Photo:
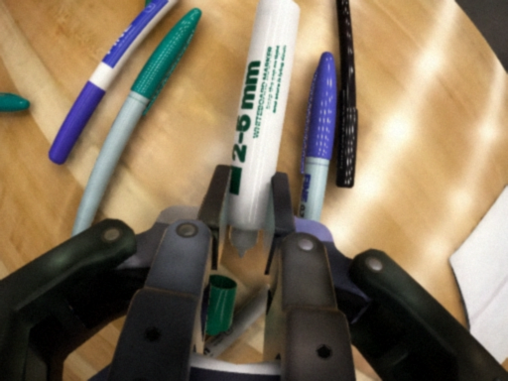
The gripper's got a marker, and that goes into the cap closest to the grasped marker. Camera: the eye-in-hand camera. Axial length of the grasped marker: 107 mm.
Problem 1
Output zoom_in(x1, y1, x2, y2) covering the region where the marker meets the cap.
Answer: zoom_in(130, 170, 300, 340)
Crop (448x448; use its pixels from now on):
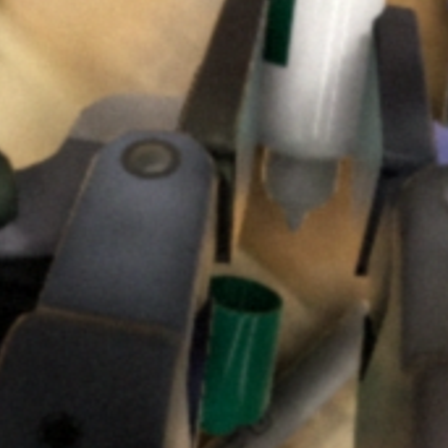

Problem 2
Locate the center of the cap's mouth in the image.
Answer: (240, 294)

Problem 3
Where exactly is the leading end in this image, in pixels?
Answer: (293, 230)

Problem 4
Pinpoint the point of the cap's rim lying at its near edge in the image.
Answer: (235, 311)

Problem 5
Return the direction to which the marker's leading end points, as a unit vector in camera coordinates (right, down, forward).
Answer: [-0.15, 0.97, 0.19]

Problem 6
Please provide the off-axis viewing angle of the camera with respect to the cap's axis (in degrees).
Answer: 65 degrees

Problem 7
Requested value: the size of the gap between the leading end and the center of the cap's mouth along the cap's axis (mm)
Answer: 14.9 mm

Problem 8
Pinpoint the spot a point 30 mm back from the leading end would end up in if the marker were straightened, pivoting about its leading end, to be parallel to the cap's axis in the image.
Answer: (338, 50)

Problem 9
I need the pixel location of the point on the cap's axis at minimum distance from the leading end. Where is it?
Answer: (259, 216)

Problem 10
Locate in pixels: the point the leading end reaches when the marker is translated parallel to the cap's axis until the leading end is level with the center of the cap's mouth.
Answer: (272, 310)

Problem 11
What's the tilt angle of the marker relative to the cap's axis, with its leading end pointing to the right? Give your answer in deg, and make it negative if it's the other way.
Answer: 5

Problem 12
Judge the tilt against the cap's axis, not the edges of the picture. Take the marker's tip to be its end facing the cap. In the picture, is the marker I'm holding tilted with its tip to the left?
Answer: No

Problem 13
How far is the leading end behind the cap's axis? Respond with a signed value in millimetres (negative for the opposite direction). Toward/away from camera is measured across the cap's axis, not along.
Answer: -3.2

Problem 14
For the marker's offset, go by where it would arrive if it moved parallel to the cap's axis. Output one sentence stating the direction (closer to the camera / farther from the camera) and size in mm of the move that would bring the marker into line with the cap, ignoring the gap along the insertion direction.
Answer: Move it 3.2 mm farther from the camera.

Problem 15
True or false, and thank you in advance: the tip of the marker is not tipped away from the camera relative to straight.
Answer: False

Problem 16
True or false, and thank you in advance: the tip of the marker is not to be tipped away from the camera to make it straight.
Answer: True

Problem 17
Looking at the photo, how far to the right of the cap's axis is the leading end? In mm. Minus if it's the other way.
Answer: 5.9

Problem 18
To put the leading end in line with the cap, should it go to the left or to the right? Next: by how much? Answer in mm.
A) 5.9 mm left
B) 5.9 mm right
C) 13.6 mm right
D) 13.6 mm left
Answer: A
